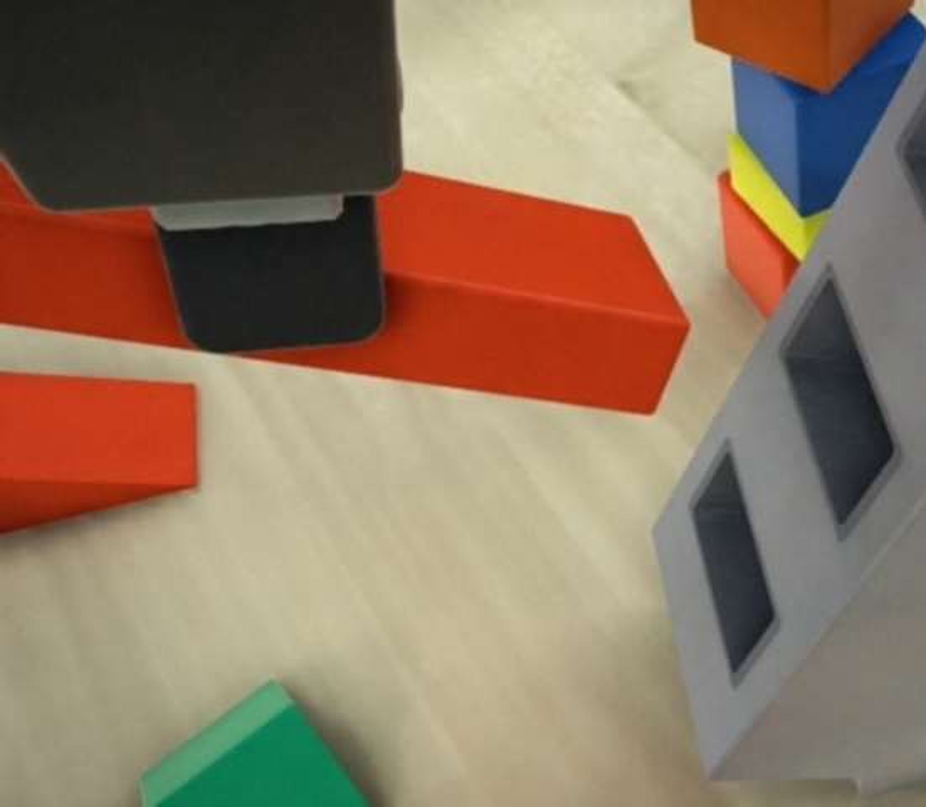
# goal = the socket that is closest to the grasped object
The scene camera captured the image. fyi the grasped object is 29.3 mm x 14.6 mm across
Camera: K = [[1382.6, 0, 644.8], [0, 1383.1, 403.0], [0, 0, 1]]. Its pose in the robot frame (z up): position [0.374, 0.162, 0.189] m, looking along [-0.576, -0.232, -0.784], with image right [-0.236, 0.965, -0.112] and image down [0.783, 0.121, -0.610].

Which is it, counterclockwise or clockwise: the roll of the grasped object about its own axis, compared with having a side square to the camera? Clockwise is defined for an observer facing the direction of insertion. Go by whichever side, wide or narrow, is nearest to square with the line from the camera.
clockwise

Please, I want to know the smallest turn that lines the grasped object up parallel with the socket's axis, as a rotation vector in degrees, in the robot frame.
[4, 2, 0]

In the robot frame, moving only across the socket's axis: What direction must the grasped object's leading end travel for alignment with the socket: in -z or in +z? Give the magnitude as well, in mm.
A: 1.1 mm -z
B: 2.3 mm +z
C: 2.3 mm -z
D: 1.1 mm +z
C

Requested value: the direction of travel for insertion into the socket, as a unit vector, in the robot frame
[-0.37, 0.82, -0.43]

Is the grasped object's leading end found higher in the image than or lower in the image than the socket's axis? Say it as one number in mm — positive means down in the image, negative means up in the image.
-9.1

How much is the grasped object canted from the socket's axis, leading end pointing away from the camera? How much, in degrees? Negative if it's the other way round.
3

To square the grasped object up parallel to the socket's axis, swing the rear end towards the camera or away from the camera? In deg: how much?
away, 3°

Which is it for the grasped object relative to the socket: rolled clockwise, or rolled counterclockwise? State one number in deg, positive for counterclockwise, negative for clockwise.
15

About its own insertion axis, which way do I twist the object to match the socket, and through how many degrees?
Clockwise, through 15 degrees.

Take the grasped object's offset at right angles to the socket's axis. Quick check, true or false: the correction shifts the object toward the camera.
True

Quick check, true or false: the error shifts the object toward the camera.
False

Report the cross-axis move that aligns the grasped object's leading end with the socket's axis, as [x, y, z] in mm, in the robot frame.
[9.8, 3.2, -2.3]

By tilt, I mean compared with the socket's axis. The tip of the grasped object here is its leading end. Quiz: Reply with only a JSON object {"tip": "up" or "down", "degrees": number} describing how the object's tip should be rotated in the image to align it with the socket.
{"tip": "up", "degrees": 3}

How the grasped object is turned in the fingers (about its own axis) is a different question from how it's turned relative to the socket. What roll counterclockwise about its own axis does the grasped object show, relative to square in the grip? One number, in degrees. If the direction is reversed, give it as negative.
15

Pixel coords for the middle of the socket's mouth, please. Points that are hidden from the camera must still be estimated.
[835, 399]

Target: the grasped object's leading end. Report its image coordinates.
[644, 312]

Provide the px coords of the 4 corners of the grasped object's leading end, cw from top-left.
[633, 214], [695, 324], [655, 420], [600, 302]

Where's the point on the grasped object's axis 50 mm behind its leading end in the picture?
[265, 246]

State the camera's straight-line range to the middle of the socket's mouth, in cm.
19.2 cm

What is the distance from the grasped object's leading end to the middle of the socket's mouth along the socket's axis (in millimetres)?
27.2 mm

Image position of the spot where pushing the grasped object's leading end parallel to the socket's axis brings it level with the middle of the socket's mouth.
[823, 332]

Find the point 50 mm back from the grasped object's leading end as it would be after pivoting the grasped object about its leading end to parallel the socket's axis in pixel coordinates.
[259, 271]

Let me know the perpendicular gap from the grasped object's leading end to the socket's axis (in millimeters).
10.6 mm
